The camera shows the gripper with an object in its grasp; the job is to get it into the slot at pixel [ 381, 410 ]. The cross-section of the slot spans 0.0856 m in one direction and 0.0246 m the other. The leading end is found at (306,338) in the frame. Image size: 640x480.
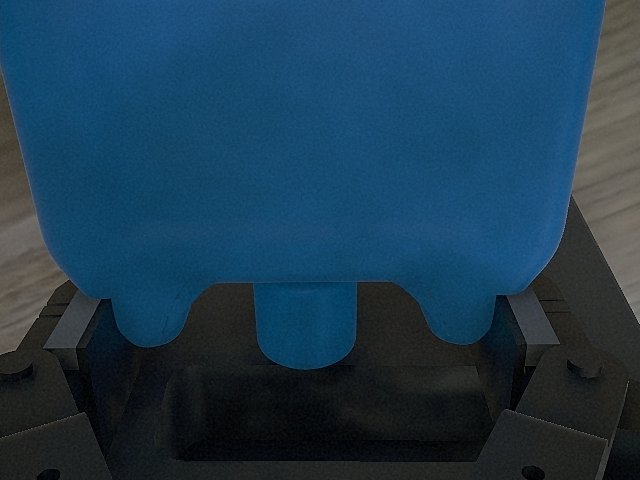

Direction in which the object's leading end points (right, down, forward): [0.01, 0.85, 0.53]
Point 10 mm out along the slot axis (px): (383,373)
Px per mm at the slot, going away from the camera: 3.9
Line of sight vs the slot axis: 43 deg
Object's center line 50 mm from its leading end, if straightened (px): (304,103)
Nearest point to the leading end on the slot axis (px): (383,373)
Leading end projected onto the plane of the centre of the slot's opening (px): (307,375)

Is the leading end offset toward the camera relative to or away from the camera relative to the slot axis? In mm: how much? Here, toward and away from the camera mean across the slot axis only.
Away, 8.6 mm

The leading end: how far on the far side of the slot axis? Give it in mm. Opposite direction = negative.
8.6

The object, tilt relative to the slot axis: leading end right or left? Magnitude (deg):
Right, 1 deg

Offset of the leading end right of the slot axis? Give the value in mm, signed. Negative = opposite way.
-14.9

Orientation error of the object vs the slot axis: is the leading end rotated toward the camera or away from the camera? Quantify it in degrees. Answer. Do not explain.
Toward, 3 deg

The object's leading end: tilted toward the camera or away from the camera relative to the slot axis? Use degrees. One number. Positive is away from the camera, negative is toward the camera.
-3
